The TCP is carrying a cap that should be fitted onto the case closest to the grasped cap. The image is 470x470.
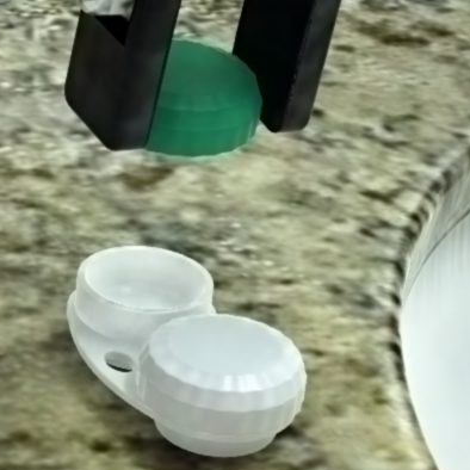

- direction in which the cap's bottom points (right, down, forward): [-0.11, 0.81, 0.57]
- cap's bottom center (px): (174, 115)

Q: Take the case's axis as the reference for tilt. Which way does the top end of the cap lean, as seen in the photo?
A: Right
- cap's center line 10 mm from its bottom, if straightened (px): (179, 66)

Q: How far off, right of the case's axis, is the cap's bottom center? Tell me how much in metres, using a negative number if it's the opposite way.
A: 0.0019

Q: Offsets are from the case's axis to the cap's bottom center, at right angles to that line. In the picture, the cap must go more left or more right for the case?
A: More left

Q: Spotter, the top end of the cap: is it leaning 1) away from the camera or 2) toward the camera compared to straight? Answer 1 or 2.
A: 2
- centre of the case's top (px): (145, 278)
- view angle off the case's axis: 61.1 degrees

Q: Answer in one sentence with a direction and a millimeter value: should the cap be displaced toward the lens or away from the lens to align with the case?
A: It should be displaced 4.2 mm away from the lens.

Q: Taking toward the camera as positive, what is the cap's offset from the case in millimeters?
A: 4.2 mm
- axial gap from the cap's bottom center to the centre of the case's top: 0.0377 m
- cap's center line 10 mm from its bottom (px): (181, 68)
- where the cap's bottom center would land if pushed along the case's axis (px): (154, 289)
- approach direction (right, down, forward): [-0.08, 0.84, 0.53]
